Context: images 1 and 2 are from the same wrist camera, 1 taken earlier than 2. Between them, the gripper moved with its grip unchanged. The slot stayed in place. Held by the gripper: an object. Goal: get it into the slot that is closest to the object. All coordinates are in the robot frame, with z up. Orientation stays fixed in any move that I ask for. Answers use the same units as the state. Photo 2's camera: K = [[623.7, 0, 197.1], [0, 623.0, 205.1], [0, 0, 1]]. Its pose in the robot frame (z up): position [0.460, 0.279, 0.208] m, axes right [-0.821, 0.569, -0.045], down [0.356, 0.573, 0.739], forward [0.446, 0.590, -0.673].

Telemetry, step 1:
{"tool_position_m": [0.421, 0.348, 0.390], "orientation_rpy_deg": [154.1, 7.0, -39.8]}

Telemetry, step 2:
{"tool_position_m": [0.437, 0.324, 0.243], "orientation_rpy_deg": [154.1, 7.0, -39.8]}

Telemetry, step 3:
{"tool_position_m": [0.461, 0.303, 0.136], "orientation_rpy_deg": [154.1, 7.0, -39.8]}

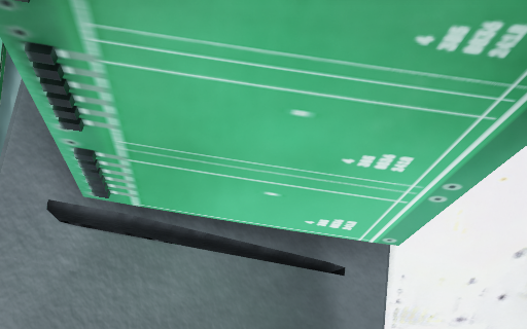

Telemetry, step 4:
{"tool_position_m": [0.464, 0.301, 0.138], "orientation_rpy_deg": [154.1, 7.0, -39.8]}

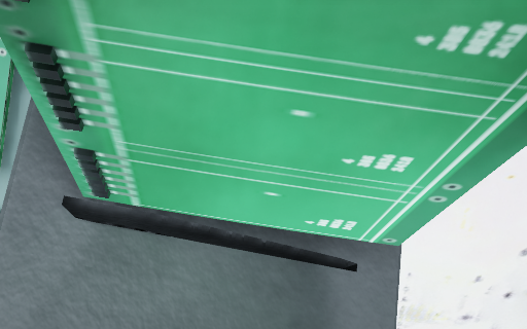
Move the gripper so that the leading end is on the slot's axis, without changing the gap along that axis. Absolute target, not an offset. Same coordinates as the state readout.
[0.466, 0.300, 0.140]

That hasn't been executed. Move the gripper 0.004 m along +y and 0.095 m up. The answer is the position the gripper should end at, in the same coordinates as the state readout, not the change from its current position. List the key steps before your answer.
Now at [0.464, 0.301, 0.138]
Move by [0.000, 0.004, 0.095]
x: 0.464 + 0.000 = 0.464
y: 0.301 + 0.004 = 0.305
z: 0.138 + 0.095 = 0.233
Final answer: [0.464, 0.305, 0.233]

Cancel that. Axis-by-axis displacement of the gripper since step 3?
[0.003, -0.002, 0.002]

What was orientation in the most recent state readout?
[154.1, 7.0, -39.8]

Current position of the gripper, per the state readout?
[0.464, 0.301, 0.138]
